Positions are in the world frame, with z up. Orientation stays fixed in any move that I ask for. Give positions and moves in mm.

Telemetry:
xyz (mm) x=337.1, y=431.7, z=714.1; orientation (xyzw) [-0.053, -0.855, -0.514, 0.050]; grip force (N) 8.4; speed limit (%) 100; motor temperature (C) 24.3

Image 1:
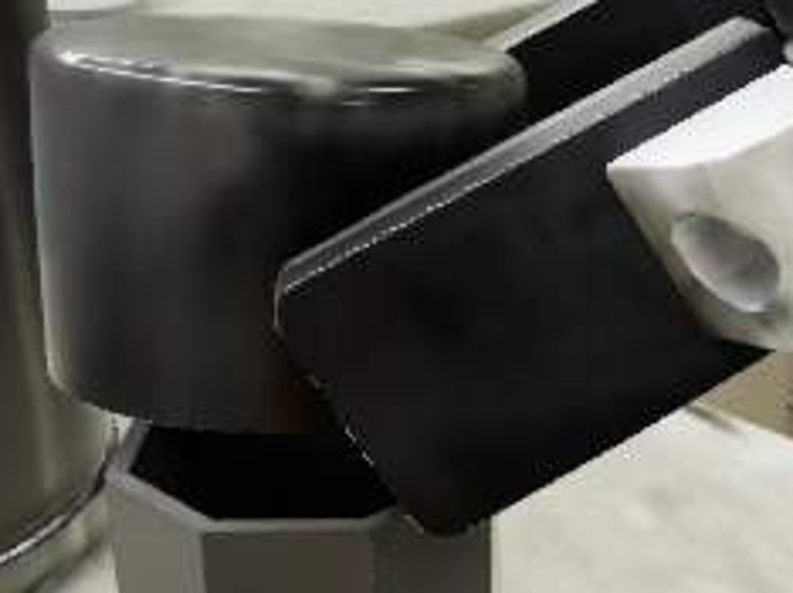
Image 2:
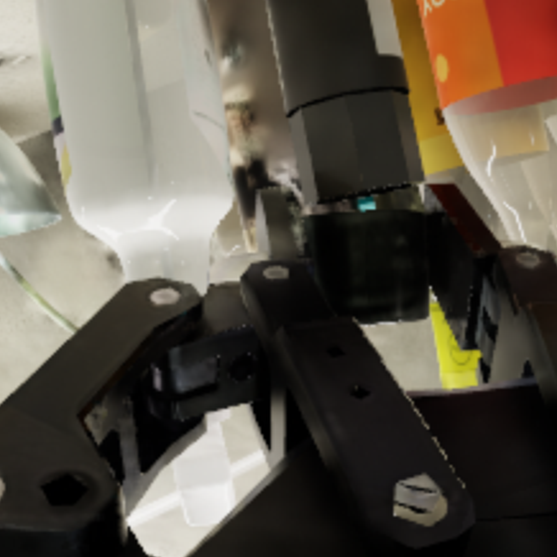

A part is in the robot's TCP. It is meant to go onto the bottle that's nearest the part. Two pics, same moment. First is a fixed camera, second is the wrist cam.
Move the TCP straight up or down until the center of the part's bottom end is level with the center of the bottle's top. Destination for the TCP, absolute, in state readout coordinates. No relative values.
x=337.1, y=431.7, z=709.2
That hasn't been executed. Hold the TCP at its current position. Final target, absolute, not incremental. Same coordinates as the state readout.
x=337.1, y=431.7, z=714.1
